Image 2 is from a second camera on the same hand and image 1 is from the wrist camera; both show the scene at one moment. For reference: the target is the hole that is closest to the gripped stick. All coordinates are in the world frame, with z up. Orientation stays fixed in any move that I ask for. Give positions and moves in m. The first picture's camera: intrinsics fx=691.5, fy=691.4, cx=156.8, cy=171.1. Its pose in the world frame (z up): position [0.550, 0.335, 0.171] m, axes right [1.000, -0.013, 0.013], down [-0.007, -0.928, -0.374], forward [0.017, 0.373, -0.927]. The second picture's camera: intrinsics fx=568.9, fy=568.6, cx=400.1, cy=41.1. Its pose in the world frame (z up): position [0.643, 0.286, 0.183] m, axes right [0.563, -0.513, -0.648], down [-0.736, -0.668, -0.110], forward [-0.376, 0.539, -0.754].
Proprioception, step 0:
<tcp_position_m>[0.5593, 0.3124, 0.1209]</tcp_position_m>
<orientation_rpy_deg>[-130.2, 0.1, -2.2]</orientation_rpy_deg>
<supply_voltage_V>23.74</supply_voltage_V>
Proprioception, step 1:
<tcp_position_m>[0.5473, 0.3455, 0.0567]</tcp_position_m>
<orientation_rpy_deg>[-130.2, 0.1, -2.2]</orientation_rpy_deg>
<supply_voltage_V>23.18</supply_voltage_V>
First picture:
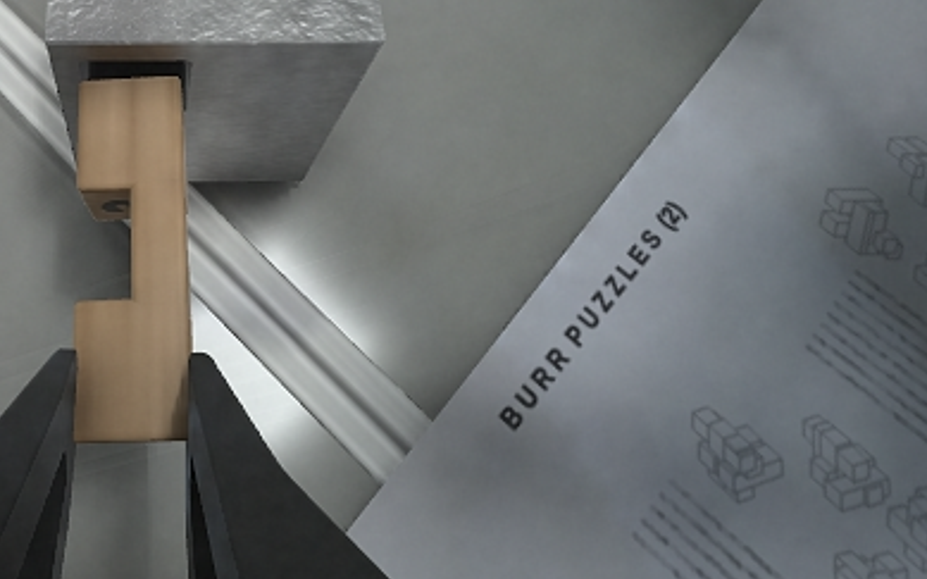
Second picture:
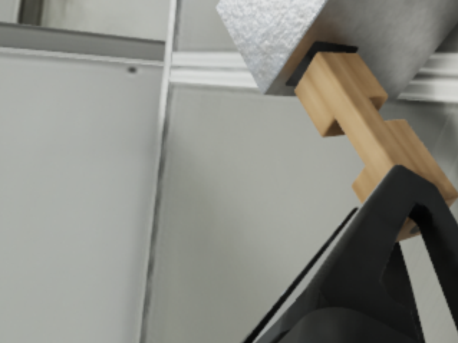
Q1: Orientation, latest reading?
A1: [-130.2, 0.1, -2.2]

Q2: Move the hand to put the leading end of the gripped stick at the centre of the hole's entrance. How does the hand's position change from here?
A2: [0.0003, 0.0022, 0.0004]

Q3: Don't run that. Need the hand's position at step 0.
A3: [0.5593, 0.3124, 0.1209]

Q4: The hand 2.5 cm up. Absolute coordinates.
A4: [0.5473, 0.3455, 0.0817]
